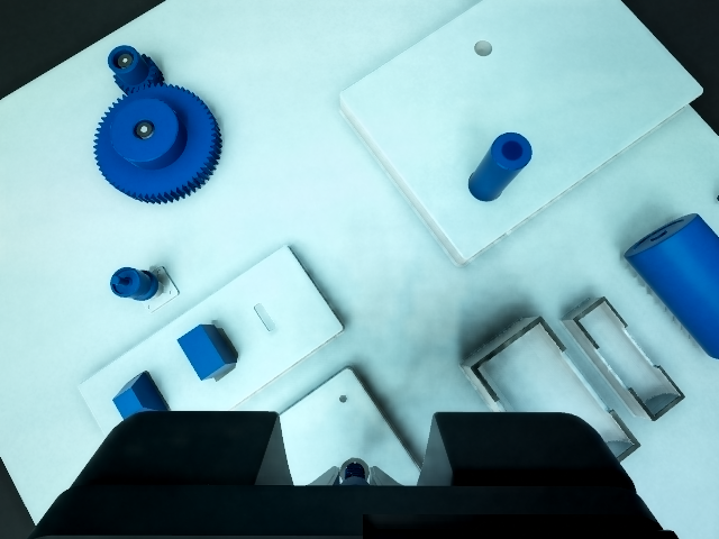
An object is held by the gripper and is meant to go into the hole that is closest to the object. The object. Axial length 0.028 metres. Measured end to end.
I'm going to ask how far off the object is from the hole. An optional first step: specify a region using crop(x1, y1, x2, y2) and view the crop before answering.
crop(300, 400, 420, 520)
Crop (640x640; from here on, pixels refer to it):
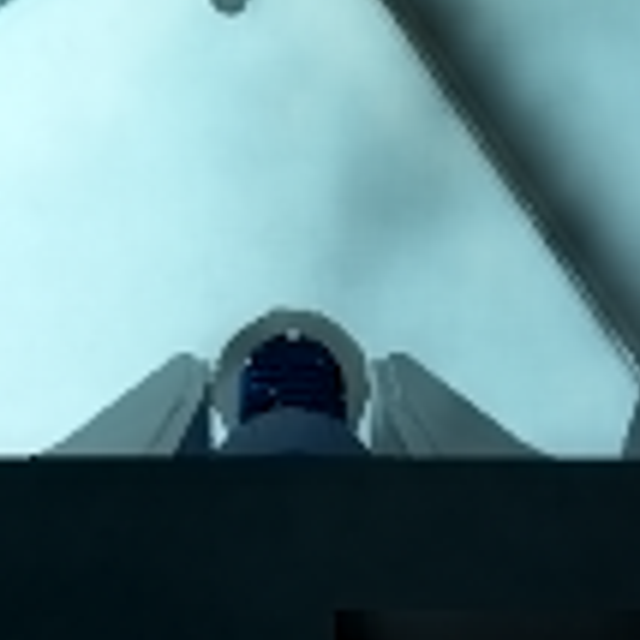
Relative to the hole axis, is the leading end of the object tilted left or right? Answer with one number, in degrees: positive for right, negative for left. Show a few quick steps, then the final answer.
Leading end at (292, 389)
10 mm back along its center line: (290, 441)
If it were straight, that would be at (288, 434)
The difference has a component of 2.9 px right
At about 13.68 px/mm, that's 2.9 / 13.68 = 0.2 mm
Its rear end leans asin(0.2 / 10) = 1° that way, so its leading end points left
Answer: -1
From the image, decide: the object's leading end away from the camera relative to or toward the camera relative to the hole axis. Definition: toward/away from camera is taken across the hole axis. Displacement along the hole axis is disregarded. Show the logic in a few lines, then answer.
Leading end at (292, 389), hole at (291, 389)
Gap along the axis ≈ 12.3 mm
Pushed straight in, it lands at (296, 341)
Its miss has a component of 48.7 px toward the camera
Scale that way ≈ 12.81 px/mm
Offset = 48.7 / 12.81 = 3.8 mm
Answer: toward
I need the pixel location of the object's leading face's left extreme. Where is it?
(238, 384)
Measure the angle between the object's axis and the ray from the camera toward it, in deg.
20
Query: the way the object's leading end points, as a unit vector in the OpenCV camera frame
[0.00, 0.12, 0.99]
